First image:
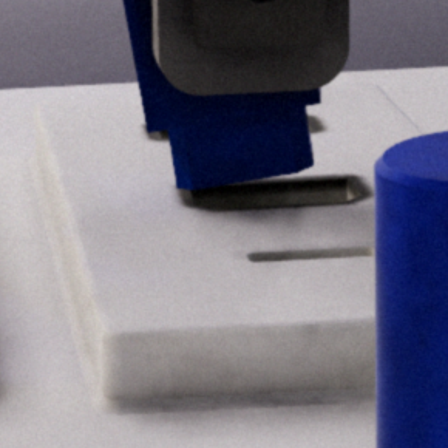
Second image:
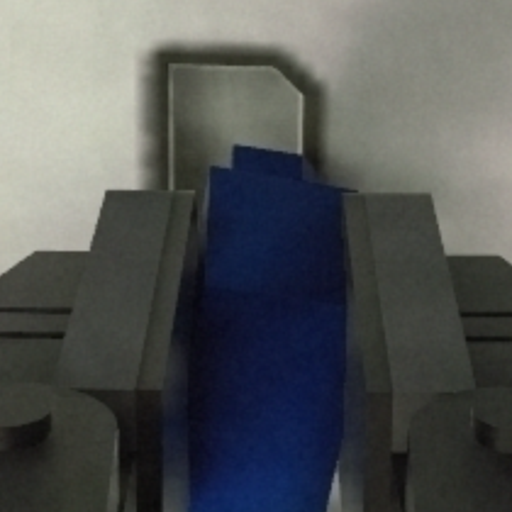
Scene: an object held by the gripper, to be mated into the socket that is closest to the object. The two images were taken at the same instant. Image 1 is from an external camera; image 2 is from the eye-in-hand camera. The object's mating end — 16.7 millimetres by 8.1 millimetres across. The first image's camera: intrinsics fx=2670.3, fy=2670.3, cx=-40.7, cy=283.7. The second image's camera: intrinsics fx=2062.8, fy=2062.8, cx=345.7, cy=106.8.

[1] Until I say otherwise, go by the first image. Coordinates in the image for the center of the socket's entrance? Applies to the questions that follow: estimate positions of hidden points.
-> (274,193)
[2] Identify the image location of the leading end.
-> (245,173)
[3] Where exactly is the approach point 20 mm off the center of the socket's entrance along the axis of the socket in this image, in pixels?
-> (272,31)
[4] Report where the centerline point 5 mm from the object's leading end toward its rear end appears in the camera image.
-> (238,134)
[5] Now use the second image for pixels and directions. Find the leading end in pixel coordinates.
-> (262,236)
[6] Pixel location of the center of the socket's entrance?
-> (235,178)
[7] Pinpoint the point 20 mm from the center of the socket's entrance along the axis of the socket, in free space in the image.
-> (229,271)
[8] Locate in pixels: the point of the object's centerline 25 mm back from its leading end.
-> (263,411)
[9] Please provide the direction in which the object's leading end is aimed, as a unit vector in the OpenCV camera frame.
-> [-0.04, -0.46, 0.89]
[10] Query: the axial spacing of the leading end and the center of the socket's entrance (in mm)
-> 3.3 mm
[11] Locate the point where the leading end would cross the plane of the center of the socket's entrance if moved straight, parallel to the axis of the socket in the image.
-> (262,221)
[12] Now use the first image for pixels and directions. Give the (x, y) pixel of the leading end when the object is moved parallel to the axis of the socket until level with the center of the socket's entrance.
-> (245,199)
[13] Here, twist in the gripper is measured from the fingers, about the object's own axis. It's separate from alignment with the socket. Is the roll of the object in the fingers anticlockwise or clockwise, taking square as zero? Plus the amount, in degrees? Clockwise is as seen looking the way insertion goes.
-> Clockwise, 9.4°
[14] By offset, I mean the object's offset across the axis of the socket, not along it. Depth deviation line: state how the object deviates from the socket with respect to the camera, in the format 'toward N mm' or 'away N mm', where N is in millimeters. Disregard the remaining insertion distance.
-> toward 3.0 mm
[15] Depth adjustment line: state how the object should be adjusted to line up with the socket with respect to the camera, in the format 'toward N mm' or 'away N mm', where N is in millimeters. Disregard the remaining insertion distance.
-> away 3.0 mm
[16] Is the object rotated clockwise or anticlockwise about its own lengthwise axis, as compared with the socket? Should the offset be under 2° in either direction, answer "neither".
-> Clockwise
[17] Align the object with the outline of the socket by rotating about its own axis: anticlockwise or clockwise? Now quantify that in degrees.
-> Anticlockwise, 9.0°
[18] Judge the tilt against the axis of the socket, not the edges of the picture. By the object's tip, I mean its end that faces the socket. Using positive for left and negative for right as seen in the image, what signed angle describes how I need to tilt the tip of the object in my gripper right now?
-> 8.5°
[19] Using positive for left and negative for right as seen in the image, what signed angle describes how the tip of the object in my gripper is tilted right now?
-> -8.5°
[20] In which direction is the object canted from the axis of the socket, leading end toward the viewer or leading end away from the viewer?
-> Away
